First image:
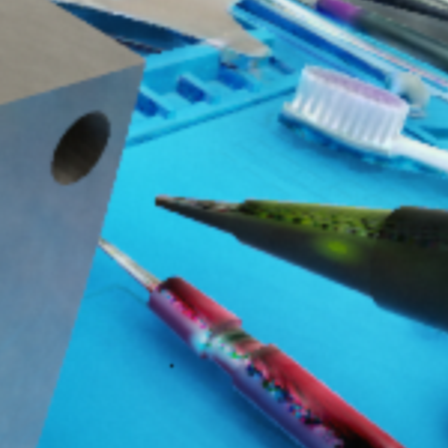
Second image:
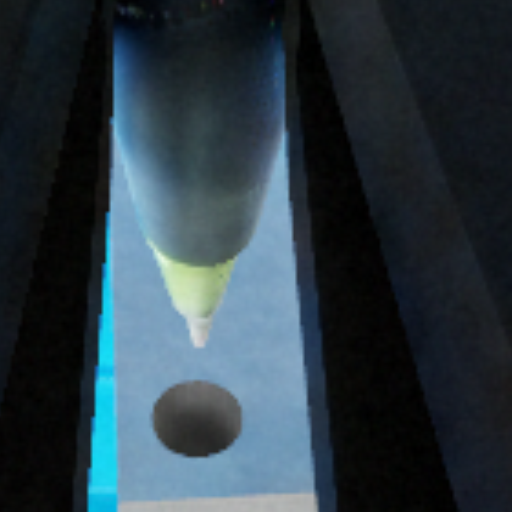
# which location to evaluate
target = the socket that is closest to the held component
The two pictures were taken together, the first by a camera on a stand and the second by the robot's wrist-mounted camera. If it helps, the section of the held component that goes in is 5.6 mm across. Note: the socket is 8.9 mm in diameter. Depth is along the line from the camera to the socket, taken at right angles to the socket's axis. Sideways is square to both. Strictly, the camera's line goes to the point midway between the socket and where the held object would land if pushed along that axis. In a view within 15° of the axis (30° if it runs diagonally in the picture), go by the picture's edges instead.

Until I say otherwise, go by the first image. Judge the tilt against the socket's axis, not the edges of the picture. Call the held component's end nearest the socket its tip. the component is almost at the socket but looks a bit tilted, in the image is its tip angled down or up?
its tip is angled down.

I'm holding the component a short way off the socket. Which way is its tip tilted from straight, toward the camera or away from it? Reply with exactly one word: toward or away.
away
